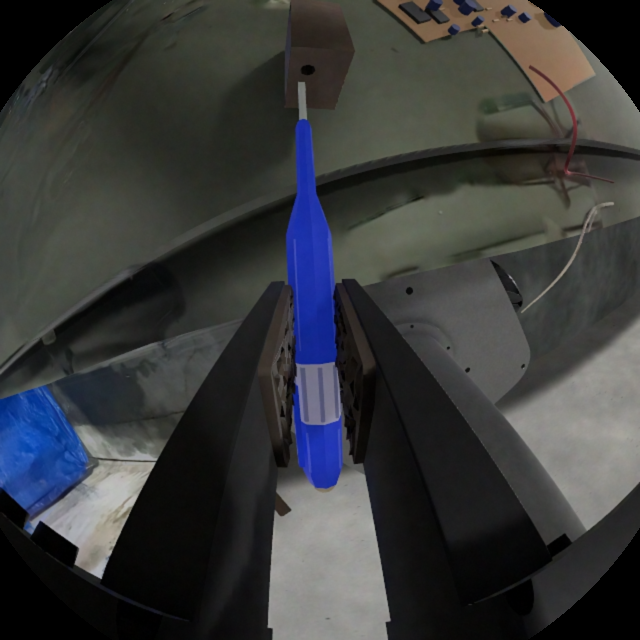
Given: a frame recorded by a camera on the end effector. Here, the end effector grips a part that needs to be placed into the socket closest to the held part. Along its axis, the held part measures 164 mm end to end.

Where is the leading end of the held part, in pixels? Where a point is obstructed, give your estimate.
(301, 81)
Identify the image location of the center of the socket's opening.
(307, 70)
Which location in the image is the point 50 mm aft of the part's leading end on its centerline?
(305, 169)
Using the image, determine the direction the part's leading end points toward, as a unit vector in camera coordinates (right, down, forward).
[-0.06, -1.00, -0.01]
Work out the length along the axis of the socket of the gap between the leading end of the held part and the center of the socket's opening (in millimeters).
6.8 mm
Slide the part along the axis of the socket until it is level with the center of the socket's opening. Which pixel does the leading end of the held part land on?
(300, 73)
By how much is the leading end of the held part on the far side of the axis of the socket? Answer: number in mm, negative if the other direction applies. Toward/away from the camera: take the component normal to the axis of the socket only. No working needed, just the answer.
2.0
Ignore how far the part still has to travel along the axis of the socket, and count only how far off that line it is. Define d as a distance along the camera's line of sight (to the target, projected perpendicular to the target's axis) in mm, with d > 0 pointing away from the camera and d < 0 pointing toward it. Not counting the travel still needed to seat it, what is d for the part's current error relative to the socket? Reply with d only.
2.0
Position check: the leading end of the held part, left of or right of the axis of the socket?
Left
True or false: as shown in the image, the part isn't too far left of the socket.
False
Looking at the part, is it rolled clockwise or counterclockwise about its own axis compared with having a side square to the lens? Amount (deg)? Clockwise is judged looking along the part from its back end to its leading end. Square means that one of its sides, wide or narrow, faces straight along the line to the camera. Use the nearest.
Clockwise, 7.8°
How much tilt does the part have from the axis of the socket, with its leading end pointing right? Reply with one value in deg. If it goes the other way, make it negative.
0.4
